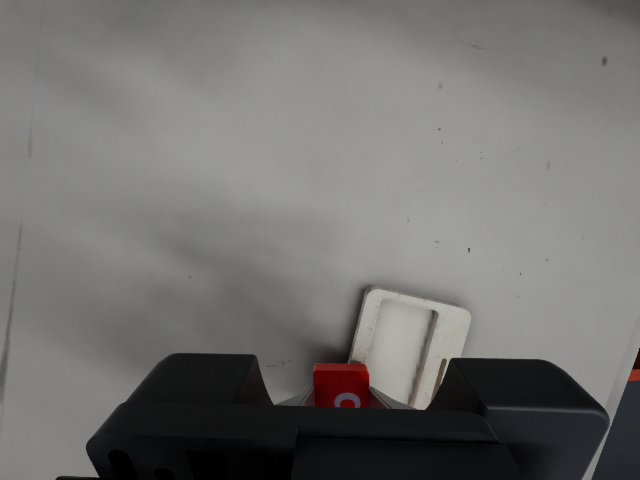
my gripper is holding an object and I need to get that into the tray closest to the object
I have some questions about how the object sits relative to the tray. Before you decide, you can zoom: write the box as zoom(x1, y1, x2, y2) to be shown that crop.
zoom(180, 200, 460, 480)
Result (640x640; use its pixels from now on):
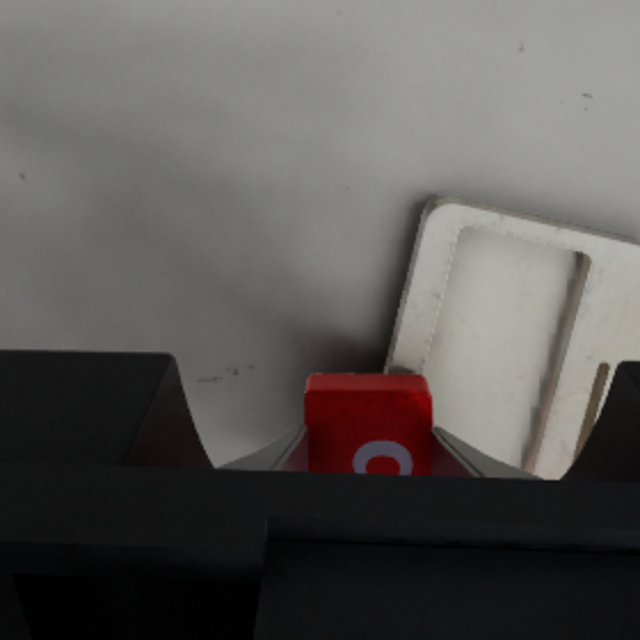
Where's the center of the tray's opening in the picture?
[477, 426]
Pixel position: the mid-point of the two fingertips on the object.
[364, 440]
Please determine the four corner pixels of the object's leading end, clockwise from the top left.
[306, 372], [427, 373], [431, 499], [309, 497]
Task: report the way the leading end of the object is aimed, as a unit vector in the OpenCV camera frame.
[0.06, 0.04, 1.00]
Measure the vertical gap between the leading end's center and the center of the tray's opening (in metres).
0.0034
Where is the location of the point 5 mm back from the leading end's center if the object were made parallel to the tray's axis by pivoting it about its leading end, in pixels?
[368, 449]
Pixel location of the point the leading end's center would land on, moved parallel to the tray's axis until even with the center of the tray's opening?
[368, 426]
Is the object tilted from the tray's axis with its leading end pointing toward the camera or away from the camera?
away
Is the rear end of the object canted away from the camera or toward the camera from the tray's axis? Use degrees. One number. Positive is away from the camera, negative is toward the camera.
-7
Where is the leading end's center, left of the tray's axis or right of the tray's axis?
left
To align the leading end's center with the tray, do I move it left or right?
right
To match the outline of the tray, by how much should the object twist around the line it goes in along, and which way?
Clockwise, 14°.
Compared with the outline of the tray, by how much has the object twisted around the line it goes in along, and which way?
Anticlockwise, 14°.
